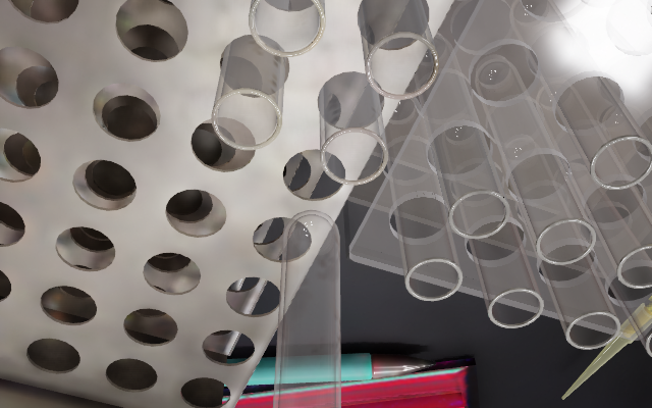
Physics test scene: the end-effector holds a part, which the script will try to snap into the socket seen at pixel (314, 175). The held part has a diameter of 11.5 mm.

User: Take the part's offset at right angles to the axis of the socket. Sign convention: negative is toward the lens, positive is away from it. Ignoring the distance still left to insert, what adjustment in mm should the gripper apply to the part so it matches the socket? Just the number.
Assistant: -9.0
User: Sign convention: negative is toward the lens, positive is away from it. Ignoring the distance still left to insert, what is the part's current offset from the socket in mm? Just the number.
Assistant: 9.0
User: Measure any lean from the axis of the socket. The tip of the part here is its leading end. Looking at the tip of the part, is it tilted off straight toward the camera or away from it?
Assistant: Toward
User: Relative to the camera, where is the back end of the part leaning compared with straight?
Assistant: Away from the camera
